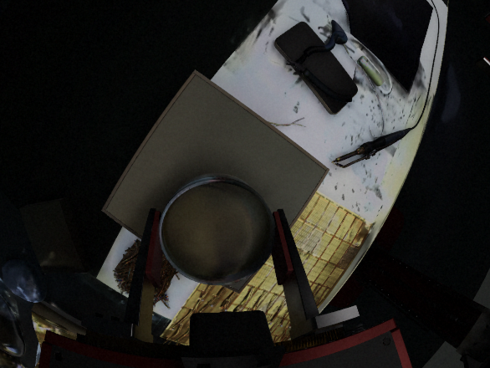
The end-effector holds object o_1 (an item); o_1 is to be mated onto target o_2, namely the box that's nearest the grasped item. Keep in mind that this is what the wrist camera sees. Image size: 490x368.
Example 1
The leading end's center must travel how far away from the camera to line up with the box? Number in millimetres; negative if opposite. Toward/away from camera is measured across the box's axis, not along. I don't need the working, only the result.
-16.8
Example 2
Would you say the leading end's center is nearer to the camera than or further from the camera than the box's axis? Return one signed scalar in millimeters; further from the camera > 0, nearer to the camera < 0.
16.8
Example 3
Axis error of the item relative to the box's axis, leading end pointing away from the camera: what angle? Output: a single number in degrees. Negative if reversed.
0
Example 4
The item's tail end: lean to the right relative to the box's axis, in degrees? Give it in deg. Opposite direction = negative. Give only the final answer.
-1
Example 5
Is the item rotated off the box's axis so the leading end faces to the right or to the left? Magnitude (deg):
1 degree right
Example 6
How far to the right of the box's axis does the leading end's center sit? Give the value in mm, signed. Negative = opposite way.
-4.0
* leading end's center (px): (216, 221)
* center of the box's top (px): (216, 193)
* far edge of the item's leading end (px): (224, 263)
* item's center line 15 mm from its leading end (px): (216, 229)
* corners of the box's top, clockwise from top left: (194, 68), (330, 169), (239, 294), (100, 210)
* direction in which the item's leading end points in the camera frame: [-0.13, 0.00, 0.99]
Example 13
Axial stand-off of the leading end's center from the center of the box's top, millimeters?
Unclear from nearly end-on: about 0 to 17 mm. A side view would help.
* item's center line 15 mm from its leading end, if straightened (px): (217, 229)
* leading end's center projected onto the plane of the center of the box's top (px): (215, 215)
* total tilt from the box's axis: 1 degree
